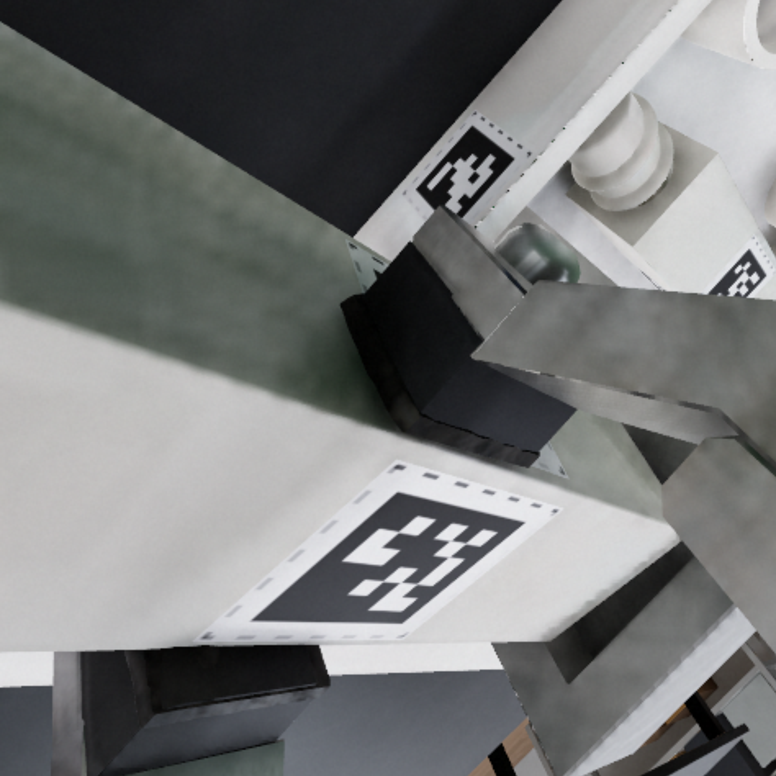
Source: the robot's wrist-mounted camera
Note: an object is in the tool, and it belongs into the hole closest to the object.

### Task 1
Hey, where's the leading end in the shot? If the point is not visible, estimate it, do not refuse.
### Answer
(576, 505)

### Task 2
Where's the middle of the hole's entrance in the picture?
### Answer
(578, 522)

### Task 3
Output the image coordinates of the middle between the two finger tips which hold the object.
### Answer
(308, 430)

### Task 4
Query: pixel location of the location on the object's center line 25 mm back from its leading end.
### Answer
(489, 479)

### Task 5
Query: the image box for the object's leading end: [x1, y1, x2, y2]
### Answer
[485, 387, 693, 642]

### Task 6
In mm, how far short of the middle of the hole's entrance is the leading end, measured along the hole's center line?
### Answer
3.0 mm

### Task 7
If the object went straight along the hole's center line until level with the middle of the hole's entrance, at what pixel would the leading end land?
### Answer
(584, 507)

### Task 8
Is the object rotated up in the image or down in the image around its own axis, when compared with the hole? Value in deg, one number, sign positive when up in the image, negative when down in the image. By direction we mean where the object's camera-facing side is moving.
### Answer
-7.7

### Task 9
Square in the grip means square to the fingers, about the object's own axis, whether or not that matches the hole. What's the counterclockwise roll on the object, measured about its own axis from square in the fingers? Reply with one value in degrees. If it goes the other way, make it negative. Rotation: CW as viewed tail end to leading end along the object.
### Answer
-8.1

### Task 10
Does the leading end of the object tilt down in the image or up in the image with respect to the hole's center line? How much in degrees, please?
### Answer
1.0 degrees down

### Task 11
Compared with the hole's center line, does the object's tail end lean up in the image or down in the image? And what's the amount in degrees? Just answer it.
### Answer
1.0 degrees up

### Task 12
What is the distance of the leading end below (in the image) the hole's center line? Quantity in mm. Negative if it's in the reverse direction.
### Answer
-2.6

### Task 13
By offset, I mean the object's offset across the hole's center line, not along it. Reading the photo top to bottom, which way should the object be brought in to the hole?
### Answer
Toward the bottom

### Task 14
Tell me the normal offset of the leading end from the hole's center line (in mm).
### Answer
2.7
